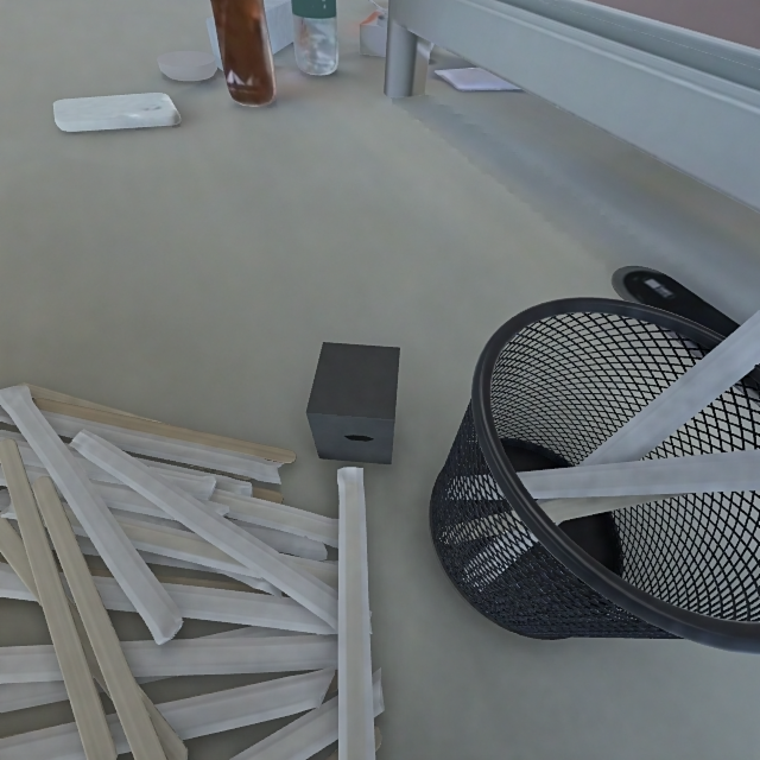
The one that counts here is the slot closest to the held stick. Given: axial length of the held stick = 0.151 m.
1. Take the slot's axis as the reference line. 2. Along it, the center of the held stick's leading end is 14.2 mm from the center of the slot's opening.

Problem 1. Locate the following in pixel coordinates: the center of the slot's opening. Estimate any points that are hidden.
[358, 437]

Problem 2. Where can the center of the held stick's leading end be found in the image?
[350, 467]

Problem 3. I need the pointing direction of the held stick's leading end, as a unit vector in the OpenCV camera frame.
[-0.06, -0.81, 0.59]

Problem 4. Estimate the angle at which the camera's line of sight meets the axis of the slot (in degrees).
63 deg

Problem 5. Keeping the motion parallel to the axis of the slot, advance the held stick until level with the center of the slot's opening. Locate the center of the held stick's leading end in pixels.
[354, 437]

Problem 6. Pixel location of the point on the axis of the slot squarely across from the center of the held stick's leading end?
[354, 468]

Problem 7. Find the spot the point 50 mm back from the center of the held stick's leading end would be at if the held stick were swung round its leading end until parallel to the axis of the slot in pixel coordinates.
[330, 609]

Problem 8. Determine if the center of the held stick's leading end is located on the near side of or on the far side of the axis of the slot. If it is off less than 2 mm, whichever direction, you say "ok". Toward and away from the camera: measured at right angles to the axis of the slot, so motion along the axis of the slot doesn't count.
ok
